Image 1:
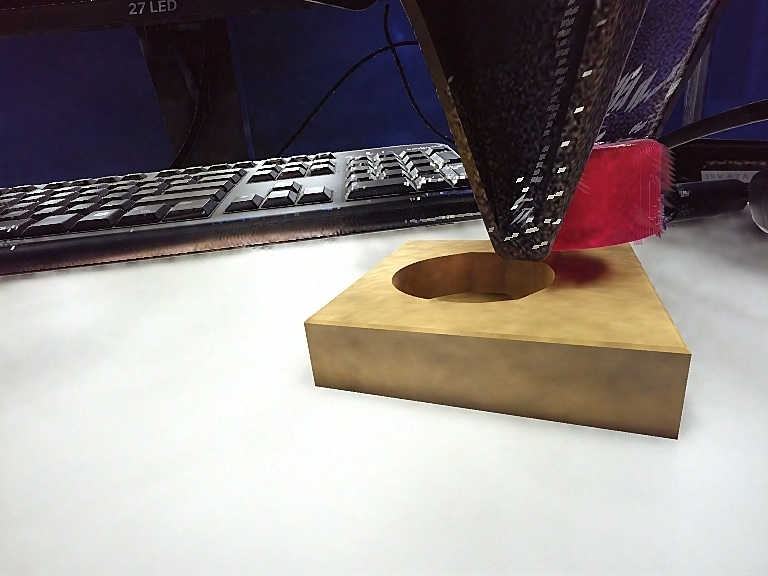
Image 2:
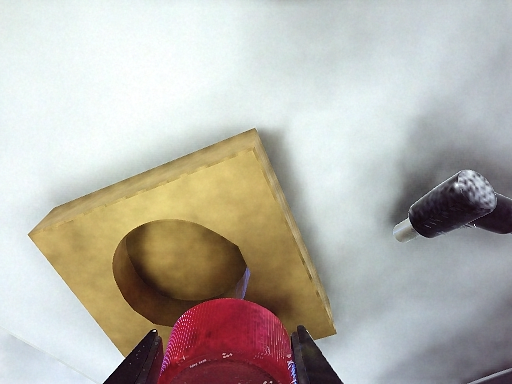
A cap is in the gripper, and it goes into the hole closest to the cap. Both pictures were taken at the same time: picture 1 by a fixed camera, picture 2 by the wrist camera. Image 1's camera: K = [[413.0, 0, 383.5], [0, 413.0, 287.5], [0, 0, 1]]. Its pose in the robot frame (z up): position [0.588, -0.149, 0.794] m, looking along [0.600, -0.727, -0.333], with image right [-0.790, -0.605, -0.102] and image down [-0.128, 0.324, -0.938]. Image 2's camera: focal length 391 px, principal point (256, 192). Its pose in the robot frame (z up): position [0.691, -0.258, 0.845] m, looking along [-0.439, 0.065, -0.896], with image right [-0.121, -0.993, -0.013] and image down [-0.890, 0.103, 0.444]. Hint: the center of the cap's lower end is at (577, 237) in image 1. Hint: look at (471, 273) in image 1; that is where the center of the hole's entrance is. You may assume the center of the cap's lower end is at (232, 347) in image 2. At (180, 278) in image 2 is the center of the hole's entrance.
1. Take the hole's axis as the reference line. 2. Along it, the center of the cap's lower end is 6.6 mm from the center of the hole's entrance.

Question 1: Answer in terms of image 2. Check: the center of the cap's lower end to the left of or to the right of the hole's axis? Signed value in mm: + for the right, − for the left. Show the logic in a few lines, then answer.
Leading end at (232, 347), hole at (180, 278)
Gap along the axis ≈ 6.6 mm
Pushed straight in, it lands at (234, 329)
Its miss has a component of 61.1 px to the right
Scale that way ≈ 3.71 px/mm
Offset = 61.1 / 3.71 = 16.5 mm
=> 16.5

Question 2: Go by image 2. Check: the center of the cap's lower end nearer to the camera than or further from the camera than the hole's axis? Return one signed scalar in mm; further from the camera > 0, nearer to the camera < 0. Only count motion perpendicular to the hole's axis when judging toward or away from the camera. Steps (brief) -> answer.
Image 2: leading end at (232, 347), hole at (180, 278)
Image 1: leading end at (577, 237), hole at (471, 273)
Let g be the gap along the axis, d the offset away from image 2's camera, and s the offset to the right in image 2
s ≈ 16.5 mm
In image 2 it looks 14.0 mm out along the axis: 0.65 g + 0.76 d - 0.09 s = 14.0
In image 1 it looks 6.7 mm out along the axis: 0.95 g - 0.22 d + 0.23 s = 6.7
Solving: g = 6.5 mm, d = 14.8 mm
=> 14.8

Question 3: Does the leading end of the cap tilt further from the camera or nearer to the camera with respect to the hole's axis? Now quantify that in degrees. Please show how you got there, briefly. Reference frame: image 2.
If it were straight, the cap would be seen about 48° from end-on
It's seen about 43° from end-on
Its rear end leans 48 - 43 = 5° nearer to the camera, so its leading end points further from the camera
=> 5 degrees further
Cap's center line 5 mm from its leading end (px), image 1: (576, 214)
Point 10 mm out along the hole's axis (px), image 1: (470, 229)
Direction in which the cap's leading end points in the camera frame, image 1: [0.15, 0.95, 0.27]
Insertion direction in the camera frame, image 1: [0.10, 0.94, 0.33]
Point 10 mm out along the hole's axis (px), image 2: (173, 305)
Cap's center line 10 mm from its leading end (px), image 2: (230, 378)
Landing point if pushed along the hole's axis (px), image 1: (575, 267)

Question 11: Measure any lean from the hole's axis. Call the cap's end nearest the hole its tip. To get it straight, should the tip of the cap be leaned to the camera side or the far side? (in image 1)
Lean it 3° to the far side.
